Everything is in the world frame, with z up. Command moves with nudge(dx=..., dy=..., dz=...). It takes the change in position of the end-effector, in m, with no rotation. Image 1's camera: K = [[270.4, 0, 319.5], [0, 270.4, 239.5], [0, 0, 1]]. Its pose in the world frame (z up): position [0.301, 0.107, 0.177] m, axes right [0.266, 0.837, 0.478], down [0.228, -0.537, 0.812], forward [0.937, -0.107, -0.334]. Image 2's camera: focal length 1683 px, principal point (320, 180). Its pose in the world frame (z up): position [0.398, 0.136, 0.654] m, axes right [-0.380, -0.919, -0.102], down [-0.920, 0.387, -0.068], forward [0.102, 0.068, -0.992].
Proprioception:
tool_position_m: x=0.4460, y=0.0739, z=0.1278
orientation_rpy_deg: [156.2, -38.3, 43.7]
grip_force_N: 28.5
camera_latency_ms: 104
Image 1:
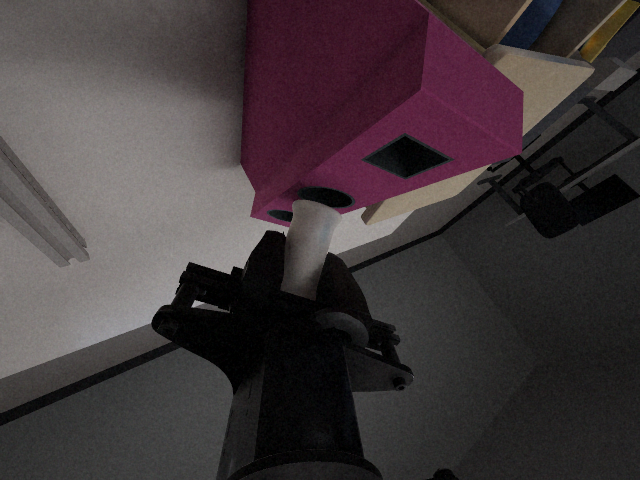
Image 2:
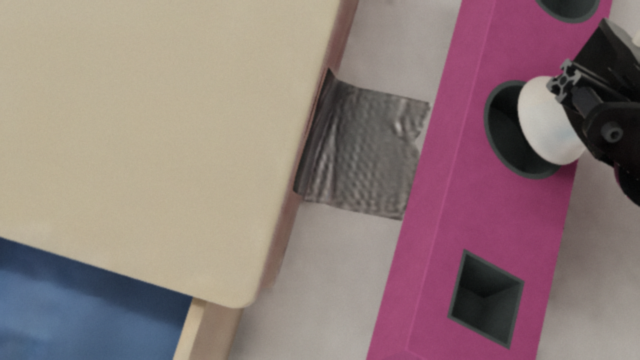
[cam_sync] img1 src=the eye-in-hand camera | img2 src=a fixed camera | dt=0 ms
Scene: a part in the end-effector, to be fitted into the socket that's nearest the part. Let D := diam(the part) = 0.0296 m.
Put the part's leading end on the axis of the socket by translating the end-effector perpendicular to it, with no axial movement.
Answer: nudge(dx=0.0009, dy=0.0026, dz=0.0022)

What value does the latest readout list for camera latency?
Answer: 104 ms
